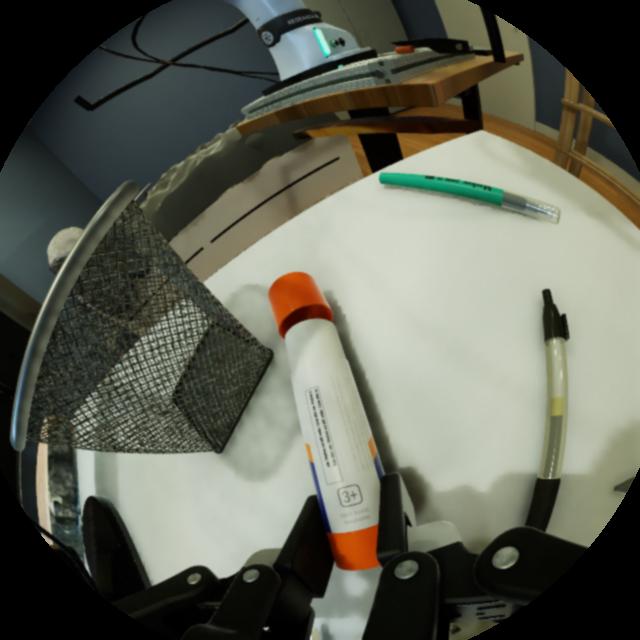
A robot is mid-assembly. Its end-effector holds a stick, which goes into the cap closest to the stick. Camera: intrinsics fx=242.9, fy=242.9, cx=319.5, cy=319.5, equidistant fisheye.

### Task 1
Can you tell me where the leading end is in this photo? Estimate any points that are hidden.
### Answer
[310, 335]
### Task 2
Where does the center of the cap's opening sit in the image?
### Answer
[306, 324]
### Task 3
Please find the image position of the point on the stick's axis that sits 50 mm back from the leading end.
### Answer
[338, 439]
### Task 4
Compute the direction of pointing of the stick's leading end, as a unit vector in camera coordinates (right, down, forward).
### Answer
[-0.23, -0.76, 0.61]
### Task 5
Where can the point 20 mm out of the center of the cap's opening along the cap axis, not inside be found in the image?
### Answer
[321, 358]
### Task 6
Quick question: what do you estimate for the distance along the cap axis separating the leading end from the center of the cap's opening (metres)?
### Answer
0.0048 m
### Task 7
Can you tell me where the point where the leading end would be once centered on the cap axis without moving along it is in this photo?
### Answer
[309, 332]
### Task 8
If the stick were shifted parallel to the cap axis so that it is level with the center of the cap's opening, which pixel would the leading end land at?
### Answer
[307, 328]
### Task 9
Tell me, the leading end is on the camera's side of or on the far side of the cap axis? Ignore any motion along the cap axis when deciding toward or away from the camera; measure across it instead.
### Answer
Far side
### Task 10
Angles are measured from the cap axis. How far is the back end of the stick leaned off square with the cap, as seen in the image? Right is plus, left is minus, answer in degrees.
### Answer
-7°
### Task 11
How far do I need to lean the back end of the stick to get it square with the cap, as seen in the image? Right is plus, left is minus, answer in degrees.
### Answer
7°
